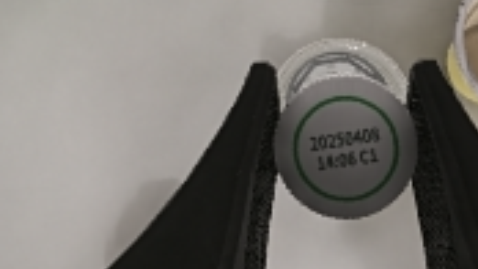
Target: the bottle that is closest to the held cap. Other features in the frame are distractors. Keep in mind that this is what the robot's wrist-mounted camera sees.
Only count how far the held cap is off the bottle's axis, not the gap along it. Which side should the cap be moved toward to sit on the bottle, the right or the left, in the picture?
left
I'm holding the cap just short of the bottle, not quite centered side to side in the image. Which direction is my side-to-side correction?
Leftward.
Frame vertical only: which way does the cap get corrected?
Toward the top
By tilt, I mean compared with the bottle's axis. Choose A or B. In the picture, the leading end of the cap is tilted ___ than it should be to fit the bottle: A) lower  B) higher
B
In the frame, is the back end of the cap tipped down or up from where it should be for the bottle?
down
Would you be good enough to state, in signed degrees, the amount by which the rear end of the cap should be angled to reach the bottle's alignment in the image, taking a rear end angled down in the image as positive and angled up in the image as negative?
-9°
